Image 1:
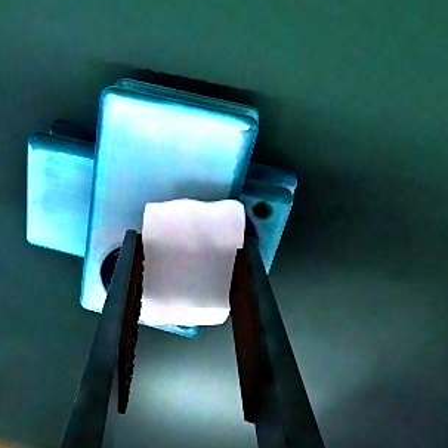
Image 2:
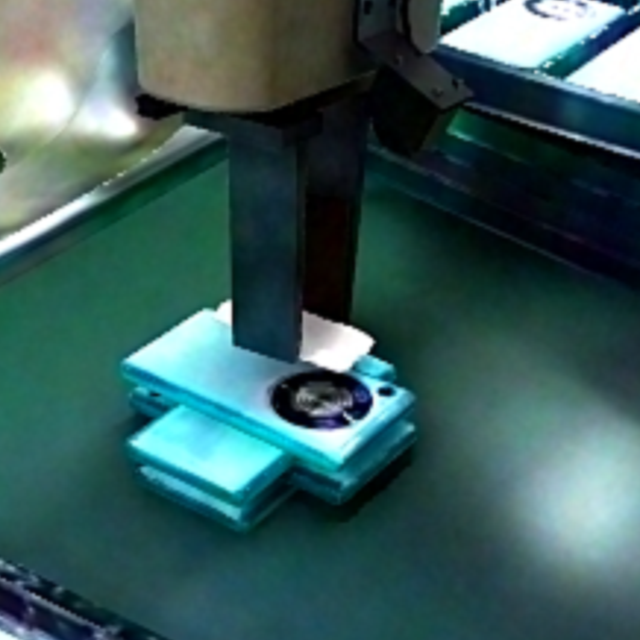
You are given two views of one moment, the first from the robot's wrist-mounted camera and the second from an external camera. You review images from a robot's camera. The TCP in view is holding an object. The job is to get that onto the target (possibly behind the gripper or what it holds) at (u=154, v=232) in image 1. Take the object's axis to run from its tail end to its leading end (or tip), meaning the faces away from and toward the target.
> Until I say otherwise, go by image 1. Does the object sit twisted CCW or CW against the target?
It sits twisted 5.6° CCW.
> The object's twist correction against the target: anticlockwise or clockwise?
The twist correction is clockwise.
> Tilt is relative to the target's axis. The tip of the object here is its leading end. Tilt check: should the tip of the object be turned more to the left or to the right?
right
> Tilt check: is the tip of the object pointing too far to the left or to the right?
left
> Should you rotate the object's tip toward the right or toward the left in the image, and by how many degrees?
Toward the right, 9.2°
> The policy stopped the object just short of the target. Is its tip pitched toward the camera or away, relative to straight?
Its tip is pitched toward the camera.
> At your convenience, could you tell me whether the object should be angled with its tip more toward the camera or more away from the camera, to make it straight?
Away
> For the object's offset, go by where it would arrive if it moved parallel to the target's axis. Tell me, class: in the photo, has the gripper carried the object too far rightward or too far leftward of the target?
It has carried it too far rightward.
